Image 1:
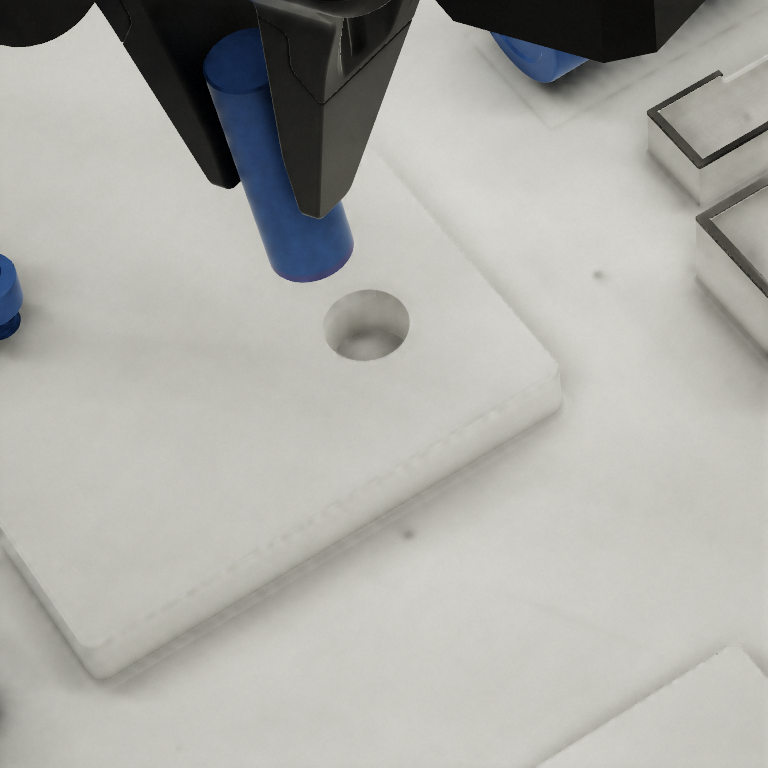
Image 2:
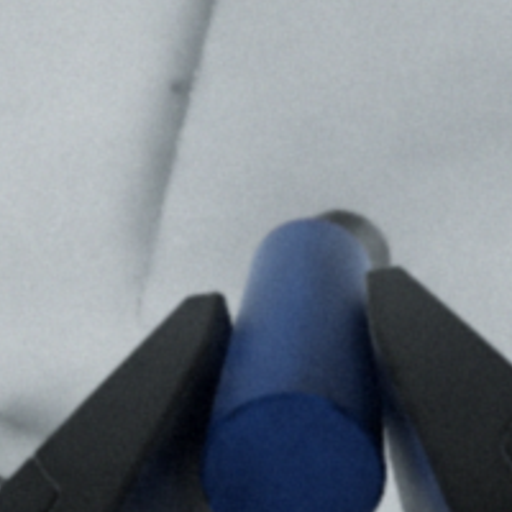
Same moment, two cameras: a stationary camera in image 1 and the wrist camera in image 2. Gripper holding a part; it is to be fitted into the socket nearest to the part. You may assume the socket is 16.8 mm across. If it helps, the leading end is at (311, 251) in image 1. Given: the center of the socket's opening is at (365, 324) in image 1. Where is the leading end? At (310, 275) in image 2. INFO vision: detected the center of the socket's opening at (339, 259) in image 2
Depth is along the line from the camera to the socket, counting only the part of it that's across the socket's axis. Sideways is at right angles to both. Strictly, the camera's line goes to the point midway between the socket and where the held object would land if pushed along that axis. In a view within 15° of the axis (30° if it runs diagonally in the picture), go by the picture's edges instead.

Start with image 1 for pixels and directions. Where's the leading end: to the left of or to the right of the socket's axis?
left
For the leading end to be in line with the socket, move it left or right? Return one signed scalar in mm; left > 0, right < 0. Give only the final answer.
-8
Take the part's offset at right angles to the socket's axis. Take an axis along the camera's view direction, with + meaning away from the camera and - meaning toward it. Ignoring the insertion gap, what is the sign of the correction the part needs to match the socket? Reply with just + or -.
+
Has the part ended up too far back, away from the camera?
No
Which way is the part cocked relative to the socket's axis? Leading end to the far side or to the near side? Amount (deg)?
6 degrees to the near side
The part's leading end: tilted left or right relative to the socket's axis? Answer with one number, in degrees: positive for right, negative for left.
+6
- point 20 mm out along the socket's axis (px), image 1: (355, 262)
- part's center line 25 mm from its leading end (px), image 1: (279, 158)
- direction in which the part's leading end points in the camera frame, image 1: [0.21, 0.63, 0.75]
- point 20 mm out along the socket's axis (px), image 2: (320, 305)
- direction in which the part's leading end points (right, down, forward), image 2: [0.08, -0.43, 0.90]
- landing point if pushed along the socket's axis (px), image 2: (344, 204)
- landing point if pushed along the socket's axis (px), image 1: (330, 354)
